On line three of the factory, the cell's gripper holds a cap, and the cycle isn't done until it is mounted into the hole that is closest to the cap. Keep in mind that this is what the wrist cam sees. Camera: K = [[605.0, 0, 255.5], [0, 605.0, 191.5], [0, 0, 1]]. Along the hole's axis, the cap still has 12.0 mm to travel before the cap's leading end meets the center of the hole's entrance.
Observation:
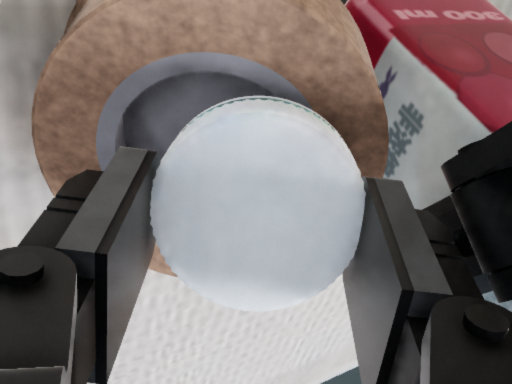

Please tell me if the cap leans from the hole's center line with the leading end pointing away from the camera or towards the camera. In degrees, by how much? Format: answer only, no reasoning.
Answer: Away, 19 degrees
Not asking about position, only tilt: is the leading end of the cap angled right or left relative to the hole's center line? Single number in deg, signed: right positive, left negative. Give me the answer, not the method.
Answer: 2
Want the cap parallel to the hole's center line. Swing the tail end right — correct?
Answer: Yes
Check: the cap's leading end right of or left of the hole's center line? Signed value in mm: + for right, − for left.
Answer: 10.3
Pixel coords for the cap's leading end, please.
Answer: x=259, y=194
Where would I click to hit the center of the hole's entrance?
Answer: x=210, y=158
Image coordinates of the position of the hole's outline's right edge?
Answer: x=305, y=166
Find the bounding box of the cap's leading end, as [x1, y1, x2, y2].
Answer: [160, 95, 356, 283]
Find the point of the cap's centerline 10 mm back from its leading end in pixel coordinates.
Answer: x=258, y=211
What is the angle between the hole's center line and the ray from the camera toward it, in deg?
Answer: 34 degrees
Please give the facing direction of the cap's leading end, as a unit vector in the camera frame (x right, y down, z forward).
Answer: [0.02, -0.30, 0.95]
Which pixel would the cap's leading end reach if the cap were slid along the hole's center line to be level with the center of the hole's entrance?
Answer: x=259, y=159
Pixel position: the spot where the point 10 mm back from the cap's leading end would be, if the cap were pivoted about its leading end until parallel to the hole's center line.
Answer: x=258, y=227
